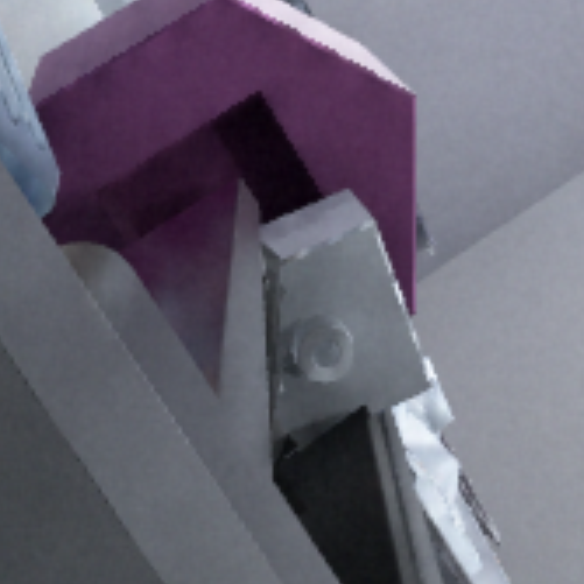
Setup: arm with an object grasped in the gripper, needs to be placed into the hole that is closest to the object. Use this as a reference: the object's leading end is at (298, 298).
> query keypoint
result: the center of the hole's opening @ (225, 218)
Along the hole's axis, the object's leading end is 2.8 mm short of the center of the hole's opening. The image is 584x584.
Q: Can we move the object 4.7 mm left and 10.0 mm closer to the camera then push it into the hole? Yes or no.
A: No. Swing the object's back end 2° farther from the camera, pivoting on its leading end. Twist it 10° counterclockwise, as seen from its back end. Then make that move, and push it straight in.
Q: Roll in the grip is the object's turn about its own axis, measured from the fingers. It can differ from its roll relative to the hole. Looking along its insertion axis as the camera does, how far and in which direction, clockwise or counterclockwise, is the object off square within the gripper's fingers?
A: It's 12° clockwise off square in the fingers.
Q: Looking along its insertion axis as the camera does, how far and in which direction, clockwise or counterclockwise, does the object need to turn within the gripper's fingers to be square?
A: It needs to turn 12° counterclockwise in the fingers.
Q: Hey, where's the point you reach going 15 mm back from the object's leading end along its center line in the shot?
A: (324, 350)
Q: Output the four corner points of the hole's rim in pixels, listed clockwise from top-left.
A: (94, 192), (259, 89), (351, 243), (191, 347)
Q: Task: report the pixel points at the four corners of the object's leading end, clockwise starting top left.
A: (190, 255), (347, 187), (403, 339), (248, 411)
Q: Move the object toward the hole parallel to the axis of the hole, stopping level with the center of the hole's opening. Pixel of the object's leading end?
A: (295, 288)
